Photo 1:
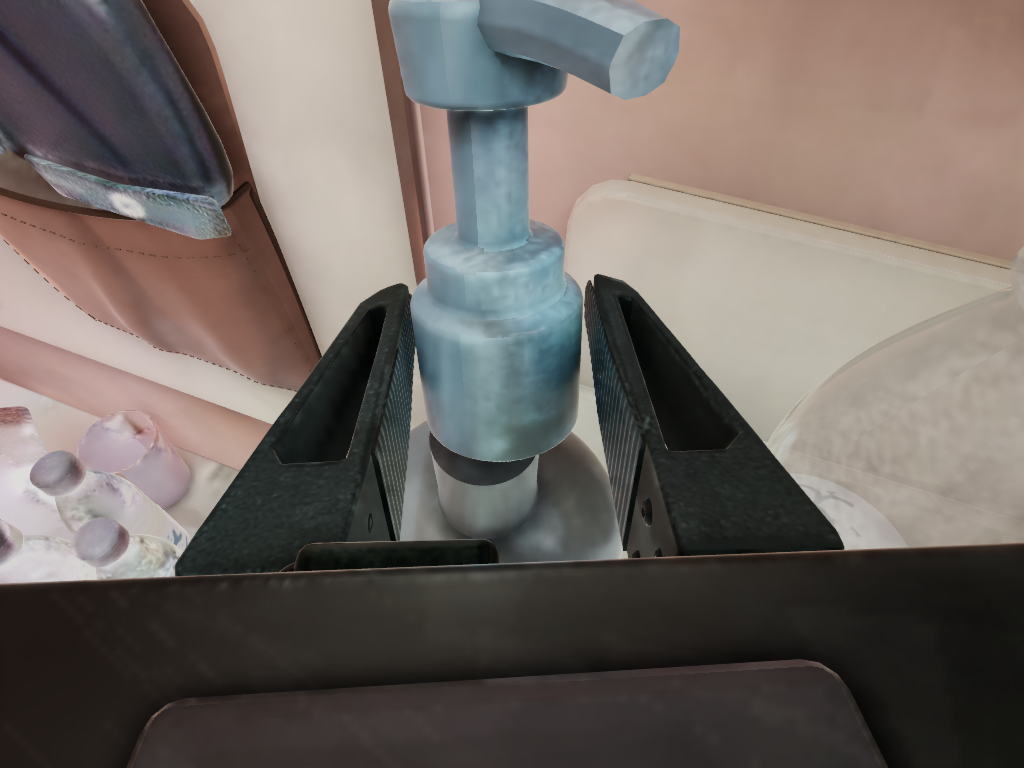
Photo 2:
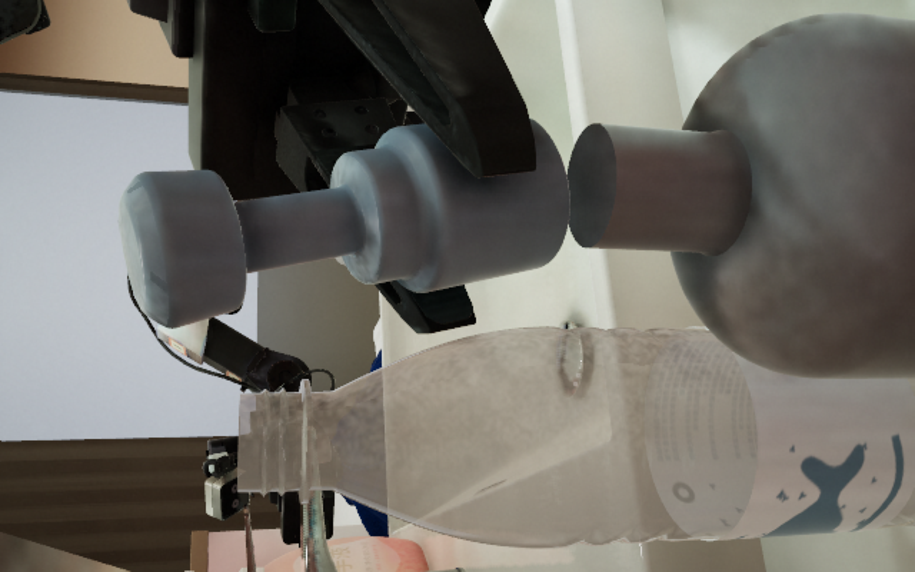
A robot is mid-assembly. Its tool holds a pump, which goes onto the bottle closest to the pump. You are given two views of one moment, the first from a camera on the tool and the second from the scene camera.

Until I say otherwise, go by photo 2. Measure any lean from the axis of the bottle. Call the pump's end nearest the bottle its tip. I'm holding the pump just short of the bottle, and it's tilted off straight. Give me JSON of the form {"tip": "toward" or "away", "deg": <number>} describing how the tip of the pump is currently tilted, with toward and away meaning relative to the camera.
{"tip": "away", "deg": 15}

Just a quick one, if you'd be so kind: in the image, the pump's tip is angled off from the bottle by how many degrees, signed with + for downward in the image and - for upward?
-10°

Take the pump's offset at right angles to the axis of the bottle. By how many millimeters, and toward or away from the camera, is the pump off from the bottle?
3.6 mm away from the camera.

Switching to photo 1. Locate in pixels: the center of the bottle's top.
(484, 435)

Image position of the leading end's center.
(502, 411)

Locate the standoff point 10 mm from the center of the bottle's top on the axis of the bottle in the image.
(483, 409)

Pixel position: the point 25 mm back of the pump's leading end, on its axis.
(496, 298)

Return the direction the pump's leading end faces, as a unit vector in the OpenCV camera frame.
[0.03, 0.80, 0.60]

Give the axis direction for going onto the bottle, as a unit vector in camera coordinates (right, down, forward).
[-0.01, 0.58, 0.81]

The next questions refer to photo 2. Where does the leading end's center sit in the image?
(524, 192)

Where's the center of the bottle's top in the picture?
(589, 186)

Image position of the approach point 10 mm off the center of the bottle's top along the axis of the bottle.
(539, 183)

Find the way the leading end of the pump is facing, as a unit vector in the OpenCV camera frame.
[0.86, -0.18, 0.47]

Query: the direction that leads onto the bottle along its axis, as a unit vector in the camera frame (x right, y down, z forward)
[0.97, 0.02, 0.26]

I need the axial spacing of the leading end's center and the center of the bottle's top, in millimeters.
11.6 mm

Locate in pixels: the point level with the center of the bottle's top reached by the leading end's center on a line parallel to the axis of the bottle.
(580, 195)

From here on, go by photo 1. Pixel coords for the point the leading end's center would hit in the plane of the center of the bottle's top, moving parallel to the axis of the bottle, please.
(502, 441)
